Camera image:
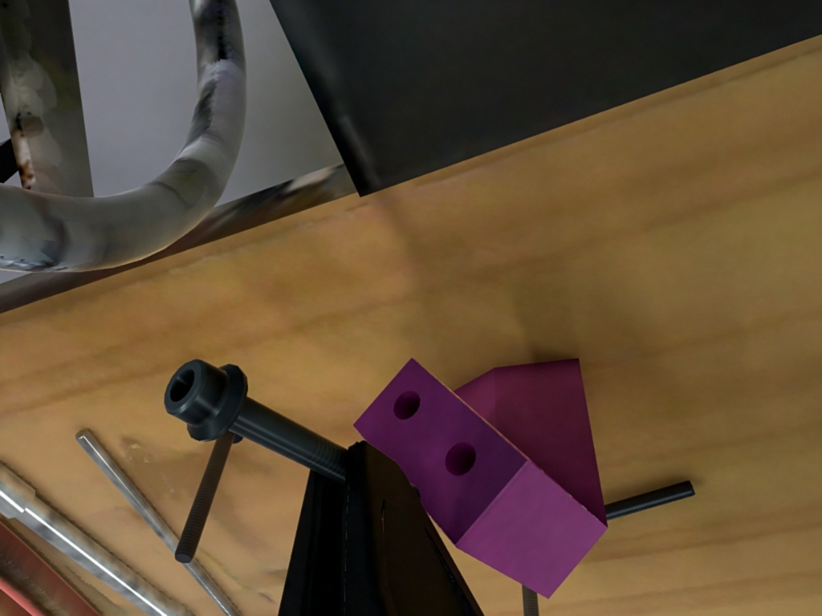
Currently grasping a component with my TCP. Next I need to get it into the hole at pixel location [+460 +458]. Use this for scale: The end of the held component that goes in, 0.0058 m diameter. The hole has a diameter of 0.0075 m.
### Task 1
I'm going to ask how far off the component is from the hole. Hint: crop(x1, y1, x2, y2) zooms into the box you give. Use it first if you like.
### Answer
crop(300, 376, 540, 616)
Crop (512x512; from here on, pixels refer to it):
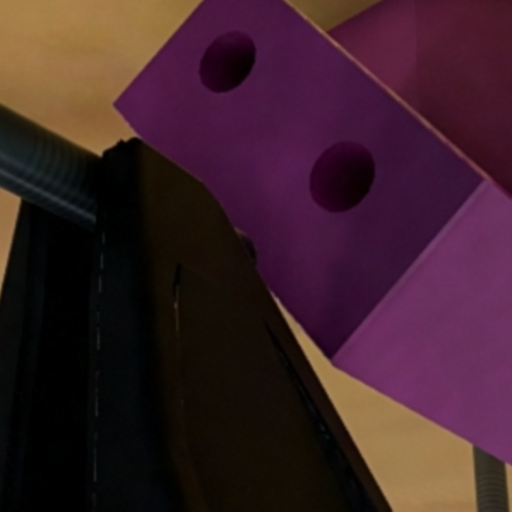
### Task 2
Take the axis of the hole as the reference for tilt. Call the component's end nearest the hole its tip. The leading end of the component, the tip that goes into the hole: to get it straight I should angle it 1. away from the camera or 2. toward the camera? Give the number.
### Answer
1
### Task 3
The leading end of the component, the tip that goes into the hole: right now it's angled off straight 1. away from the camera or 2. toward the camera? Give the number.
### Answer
2
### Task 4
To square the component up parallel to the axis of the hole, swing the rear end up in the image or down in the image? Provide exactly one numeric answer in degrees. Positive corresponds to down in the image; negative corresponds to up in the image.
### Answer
-2.7
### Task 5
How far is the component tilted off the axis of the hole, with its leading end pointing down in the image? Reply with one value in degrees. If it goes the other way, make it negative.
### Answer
-2.7
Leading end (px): (236, 264)
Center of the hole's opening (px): (341, 176)
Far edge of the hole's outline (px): (315, 160)
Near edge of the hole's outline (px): (368, 192)
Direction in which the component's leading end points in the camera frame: [0.58, 0.48, 0.65]
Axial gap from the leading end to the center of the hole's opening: 10.6 mm
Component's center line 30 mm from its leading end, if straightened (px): (29, 141)
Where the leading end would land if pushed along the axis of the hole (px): (294, 299)
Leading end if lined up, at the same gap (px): (287, 136)
